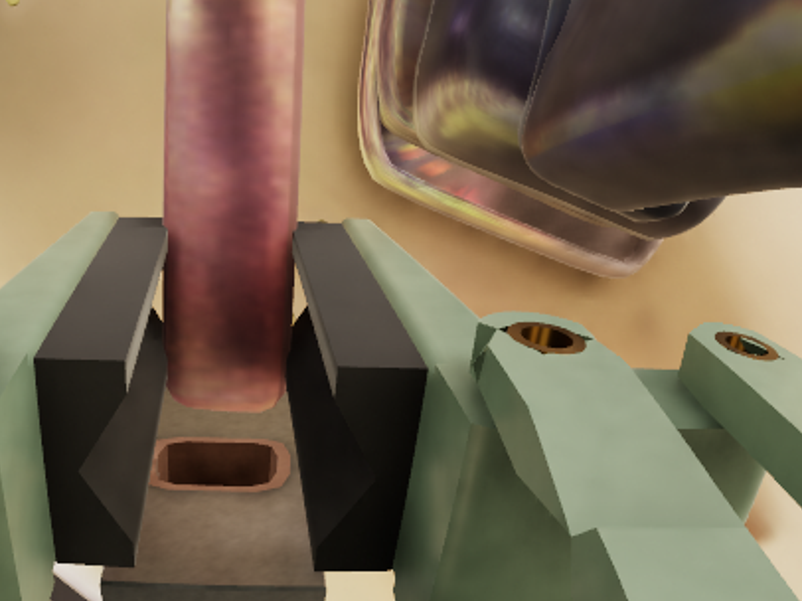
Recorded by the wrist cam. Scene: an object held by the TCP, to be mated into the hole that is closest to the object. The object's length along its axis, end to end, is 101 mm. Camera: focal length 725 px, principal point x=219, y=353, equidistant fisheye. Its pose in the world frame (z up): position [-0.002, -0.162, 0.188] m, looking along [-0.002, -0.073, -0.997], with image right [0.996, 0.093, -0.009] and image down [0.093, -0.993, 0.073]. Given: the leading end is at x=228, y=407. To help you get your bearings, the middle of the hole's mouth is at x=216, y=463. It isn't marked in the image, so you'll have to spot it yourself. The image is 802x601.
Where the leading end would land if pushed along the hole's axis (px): x=225, y=500
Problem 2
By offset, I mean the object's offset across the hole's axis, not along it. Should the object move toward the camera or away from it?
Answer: away
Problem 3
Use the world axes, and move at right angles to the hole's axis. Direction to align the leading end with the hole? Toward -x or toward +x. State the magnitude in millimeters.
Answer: 2.0 mm -x
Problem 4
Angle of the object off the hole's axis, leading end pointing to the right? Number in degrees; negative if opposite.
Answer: 0
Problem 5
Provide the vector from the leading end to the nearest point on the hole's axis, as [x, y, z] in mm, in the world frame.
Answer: [-2.0, 4.3, -8.2]
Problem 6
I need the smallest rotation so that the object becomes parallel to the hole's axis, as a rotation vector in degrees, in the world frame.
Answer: [14, 1, 0]
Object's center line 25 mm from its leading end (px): x=232, y=241
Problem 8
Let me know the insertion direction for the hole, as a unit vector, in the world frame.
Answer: [0.06, -0.88, -0.47]
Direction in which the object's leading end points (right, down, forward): [-0.01, 0.95, 0.32]
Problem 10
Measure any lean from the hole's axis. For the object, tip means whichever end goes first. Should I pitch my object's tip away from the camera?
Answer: Yes.
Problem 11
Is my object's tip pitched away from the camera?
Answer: No.
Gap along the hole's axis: 19.1 mm
